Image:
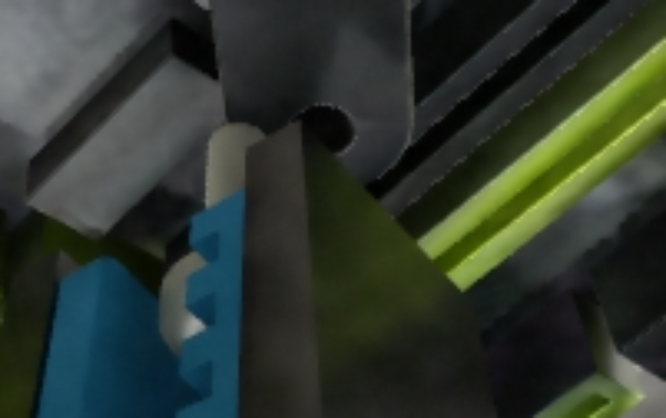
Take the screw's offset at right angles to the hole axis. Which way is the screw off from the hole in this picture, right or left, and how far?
Left, 5 mm
